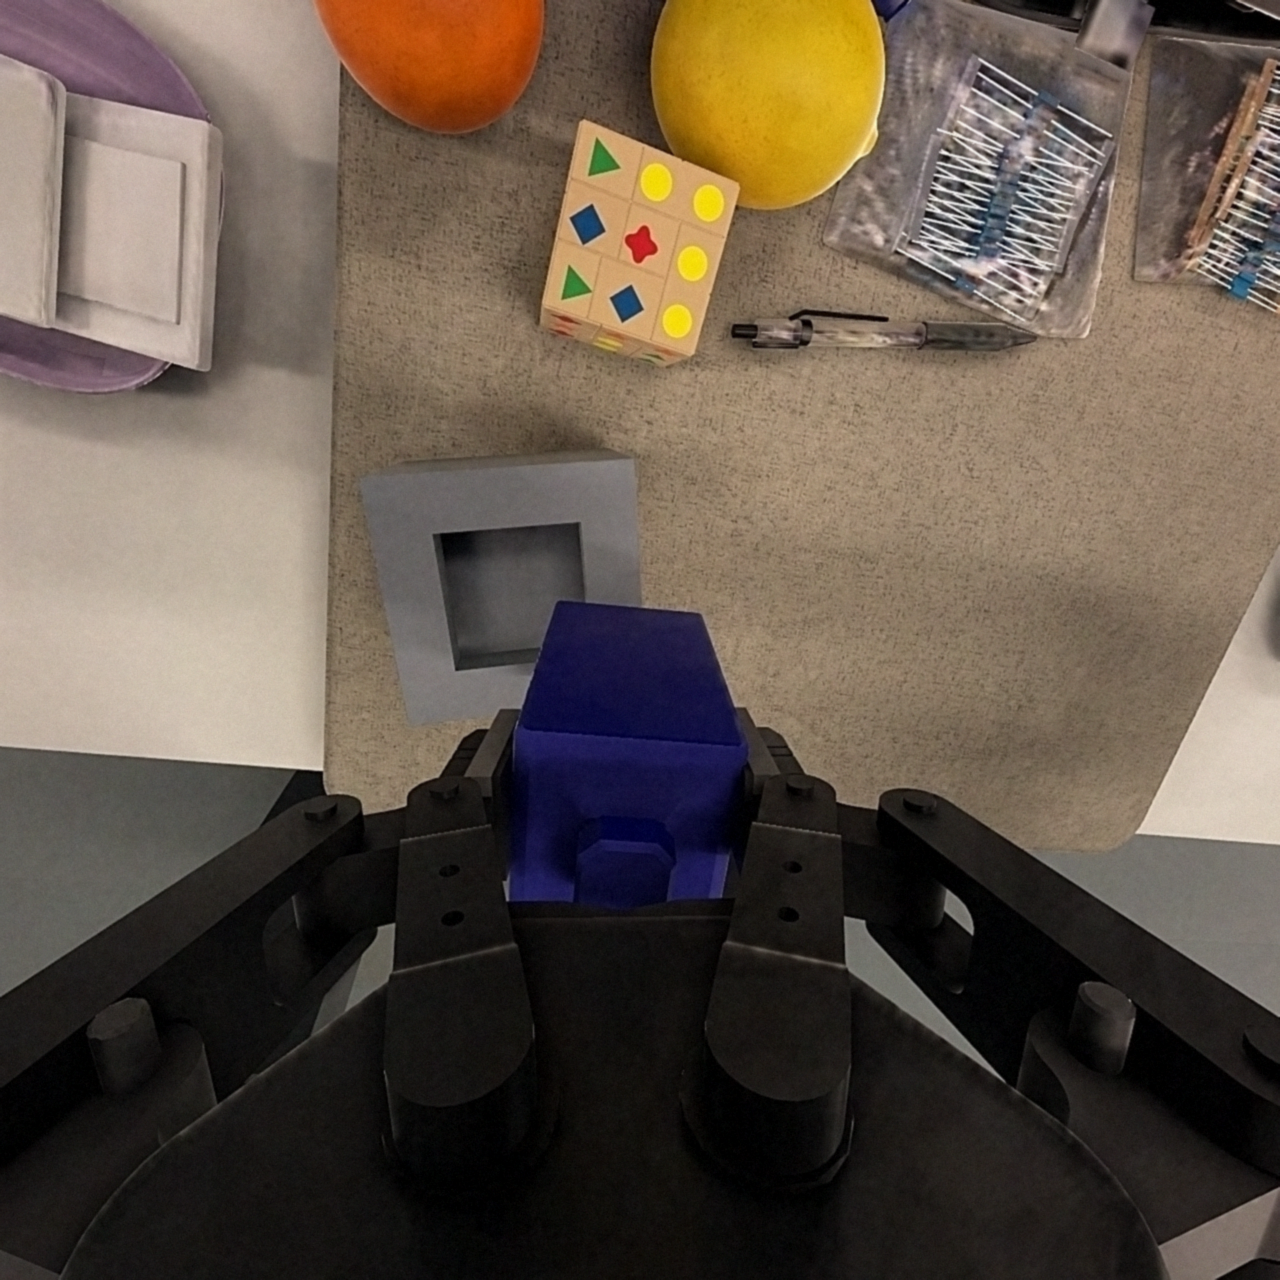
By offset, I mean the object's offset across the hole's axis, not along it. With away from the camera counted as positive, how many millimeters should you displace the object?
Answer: -19.9 mm
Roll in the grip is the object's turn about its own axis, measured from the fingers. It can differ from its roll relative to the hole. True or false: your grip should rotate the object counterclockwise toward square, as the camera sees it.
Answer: True
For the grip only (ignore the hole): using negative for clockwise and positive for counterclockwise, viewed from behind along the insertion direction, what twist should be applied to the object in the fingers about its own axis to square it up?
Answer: 5.7°
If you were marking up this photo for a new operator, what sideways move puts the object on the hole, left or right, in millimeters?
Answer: Left, 30.2 mm
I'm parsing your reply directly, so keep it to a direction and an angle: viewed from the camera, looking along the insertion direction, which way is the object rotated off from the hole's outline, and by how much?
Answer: clockwise 8.8°
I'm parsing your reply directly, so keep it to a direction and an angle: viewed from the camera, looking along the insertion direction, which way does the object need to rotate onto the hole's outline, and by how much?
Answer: counterclockwise 8.8°
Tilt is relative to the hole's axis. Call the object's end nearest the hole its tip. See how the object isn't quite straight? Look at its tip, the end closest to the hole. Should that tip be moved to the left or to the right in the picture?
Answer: Left
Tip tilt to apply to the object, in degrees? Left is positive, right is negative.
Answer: +8.2°
